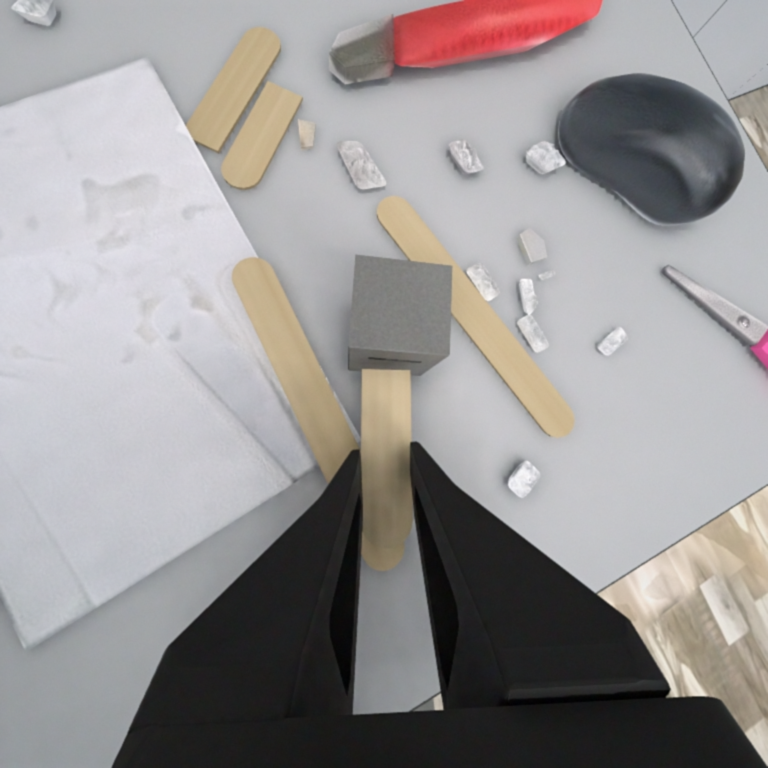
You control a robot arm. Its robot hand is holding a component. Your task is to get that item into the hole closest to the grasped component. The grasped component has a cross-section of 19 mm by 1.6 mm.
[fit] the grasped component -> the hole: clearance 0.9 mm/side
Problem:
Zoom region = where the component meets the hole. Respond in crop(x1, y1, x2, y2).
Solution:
crop(290, 270, 540, 520)
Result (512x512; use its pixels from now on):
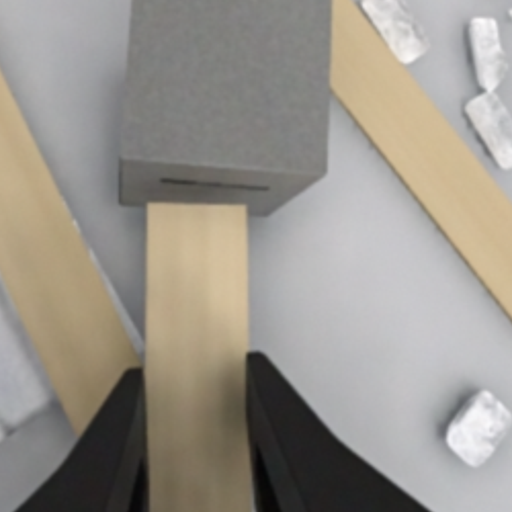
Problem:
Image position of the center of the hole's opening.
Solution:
[215, 184]
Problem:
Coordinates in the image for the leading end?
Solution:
[196, 205]
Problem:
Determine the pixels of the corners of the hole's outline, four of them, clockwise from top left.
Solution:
[160, 178], [270, 187], [267, 190], [159, 182]
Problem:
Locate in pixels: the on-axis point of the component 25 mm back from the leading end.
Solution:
[197, 337]
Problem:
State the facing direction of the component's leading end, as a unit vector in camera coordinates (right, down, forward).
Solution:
[0.00, -0.98, 0.17]
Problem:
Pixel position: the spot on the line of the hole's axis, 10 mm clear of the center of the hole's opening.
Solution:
[212, 237]
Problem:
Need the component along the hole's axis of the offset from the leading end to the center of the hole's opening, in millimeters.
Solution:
3.6
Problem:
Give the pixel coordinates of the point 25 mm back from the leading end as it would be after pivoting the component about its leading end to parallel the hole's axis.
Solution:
[189, 336]
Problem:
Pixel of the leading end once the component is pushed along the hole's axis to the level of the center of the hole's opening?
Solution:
[198, 186]
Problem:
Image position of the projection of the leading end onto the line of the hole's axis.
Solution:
[214, 203]
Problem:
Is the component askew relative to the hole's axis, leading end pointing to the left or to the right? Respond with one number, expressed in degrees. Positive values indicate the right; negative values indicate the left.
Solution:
-4
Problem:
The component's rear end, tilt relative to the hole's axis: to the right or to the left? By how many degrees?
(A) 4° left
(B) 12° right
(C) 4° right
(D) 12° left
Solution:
C
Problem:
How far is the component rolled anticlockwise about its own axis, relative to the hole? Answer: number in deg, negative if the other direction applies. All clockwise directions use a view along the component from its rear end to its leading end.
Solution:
-1
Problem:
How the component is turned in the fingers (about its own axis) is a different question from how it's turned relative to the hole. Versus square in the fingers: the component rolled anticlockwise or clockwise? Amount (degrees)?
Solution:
7° clockwise
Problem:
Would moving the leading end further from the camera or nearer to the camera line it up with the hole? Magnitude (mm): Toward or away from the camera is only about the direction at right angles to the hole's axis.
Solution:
2.6 mm nearer
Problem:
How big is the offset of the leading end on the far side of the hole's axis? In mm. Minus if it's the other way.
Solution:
2.6
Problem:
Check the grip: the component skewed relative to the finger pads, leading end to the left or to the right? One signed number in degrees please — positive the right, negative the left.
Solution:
3
